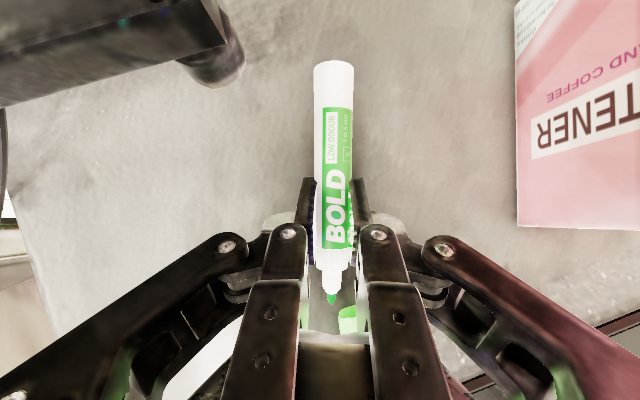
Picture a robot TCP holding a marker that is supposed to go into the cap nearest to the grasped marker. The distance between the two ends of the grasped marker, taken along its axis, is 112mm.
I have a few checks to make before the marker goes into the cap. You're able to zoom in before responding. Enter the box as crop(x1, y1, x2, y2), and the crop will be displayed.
crop(290, 230, 410, 350)
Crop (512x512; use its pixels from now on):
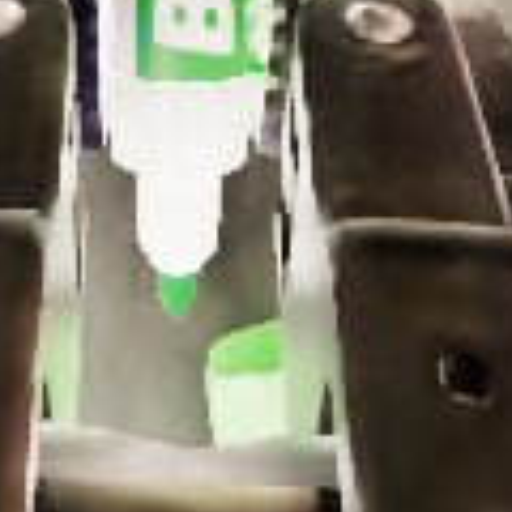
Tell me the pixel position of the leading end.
(177, 314)
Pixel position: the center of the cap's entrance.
(265, 347)
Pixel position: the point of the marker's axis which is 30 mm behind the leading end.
(179, 62)
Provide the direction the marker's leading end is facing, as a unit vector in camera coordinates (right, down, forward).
[0.00, 1.00, 0.08]
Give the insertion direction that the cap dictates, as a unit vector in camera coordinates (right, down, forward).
[0.21, 0.98, -0.07]
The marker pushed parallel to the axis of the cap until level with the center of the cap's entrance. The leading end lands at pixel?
(189, 374)
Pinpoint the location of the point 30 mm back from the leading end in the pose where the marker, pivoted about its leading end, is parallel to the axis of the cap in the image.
(123, 61)
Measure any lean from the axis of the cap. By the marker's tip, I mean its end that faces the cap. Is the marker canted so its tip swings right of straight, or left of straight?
Left
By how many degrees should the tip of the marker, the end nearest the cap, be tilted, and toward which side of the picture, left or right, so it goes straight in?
12° to the right
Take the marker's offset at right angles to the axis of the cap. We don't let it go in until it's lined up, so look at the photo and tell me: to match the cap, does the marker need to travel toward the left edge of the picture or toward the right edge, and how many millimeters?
Toward the right edge, 9 mm
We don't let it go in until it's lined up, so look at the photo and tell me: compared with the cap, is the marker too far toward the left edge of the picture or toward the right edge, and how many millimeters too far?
Toward the left edge, 9 mm
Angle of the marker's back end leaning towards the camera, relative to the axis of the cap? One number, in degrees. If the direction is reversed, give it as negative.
9
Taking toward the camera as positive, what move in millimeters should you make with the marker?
-3 mm
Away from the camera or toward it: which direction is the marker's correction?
Away from the camera.
